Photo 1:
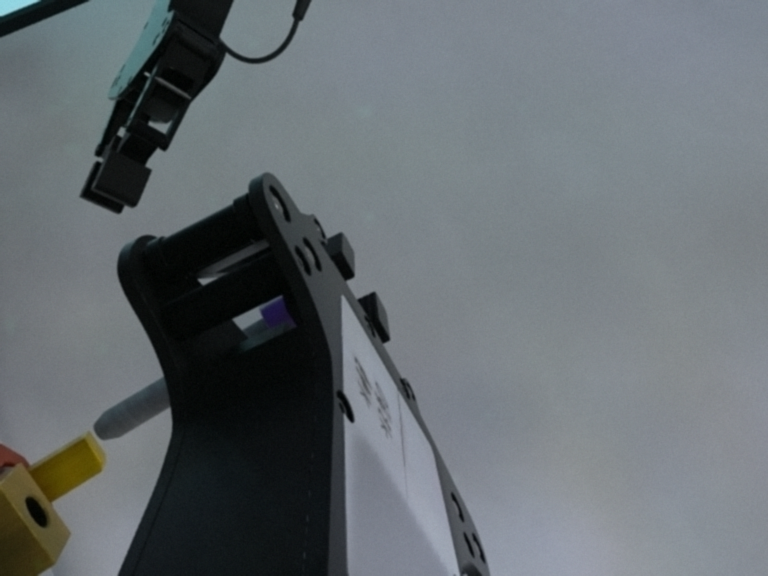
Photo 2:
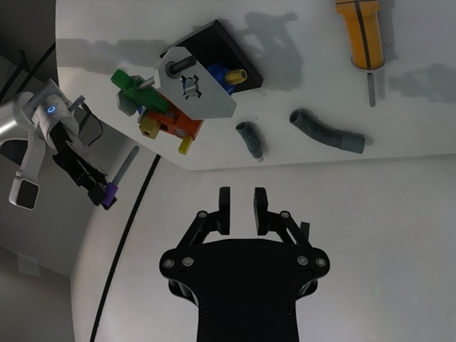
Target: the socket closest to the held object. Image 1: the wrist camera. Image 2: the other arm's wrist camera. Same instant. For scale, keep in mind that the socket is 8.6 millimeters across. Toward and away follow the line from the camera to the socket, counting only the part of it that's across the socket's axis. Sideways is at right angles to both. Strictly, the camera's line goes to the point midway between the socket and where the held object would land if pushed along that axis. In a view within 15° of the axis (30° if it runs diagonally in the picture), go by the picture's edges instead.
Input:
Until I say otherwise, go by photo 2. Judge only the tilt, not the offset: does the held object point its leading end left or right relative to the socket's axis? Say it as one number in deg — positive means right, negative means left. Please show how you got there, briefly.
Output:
Leading end at (138, 146)
50 mm back along its center line: (115, 182)
If it were straight, that would be at (119, 185)
The difference has a component of 5.0 px left
At about 0.87 px/mm, that's 5.0 / 0.87 = 5.7 mm
Its rear end leans asin(5.7 / 50) = 7° that way, so its leading end points right
Answer: +7
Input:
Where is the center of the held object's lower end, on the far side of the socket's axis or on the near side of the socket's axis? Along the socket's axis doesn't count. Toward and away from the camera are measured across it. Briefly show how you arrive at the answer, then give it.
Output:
Photo 2: leading end at (138, 146), socket at (146, 133)
Photo 1: leading end at (98, 432), socket at (37, 511)
Let g be the gap along the axis, d the offset away from photo 2's camera, and s the offset to the right in photo 2
s ≈ -2.2 mm
In photo 2 it looks 17.9 mm out along the axis: 0.95 g + 0.31 d = 17.9
In photo 1 it looks -9.1 mm across the axis (down is positive): 0.98 d + 0.22 s = -9.1
Solving: g = 21.7 mm, d = -8.8 mm
Answer: near side
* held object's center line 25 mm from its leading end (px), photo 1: (183, 382)
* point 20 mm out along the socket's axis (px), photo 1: (111, 465)
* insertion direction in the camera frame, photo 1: [-0.82, 0.51, -0.25]
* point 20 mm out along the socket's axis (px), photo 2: (139, 147)
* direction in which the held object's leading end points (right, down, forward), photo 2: [0.44, -0.84, 0.31]
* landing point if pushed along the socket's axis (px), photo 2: (146, 130)
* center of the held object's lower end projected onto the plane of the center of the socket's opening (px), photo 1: (18, 481)
